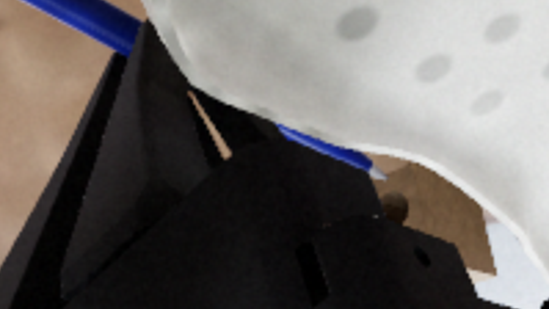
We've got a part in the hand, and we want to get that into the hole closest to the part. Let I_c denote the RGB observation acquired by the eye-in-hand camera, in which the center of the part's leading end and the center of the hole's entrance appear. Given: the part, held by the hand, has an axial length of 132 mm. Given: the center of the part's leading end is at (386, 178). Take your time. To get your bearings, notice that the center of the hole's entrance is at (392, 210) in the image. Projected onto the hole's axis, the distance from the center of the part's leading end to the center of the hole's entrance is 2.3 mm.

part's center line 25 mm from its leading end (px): (317, 140)
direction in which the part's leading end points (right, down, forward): [0.67, 0.43, 0.61]
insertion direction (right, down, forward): [0.54, 0.28, 0.79]
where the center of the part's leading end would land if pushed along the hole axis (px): (391, 179)
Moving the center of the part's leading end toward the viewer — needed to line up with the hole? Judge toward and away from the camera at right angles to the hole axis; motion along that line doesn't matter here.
yes
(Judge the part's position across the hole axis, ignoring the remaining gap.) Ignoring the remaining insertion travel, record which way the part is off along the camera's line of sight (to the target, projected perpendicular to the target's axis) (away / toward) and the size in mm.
Away, 3.4 mm
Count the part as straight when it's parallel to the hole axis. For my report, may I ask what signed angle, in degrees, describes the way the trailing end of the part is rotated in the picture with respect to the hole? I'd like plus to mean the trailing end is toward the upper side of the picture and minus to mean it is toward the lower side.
+7°
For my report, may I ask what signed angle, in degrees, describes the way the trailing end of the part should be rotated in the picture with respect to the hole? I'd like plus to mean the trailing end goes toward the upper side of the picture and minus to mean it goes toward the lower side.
-7°
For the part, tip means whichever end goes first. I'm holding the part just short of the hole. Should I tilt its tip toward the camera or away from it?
Away from the camera.
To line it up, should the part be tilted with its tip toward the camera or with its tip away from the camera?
Tilt it 14° with its tip away from the camera.
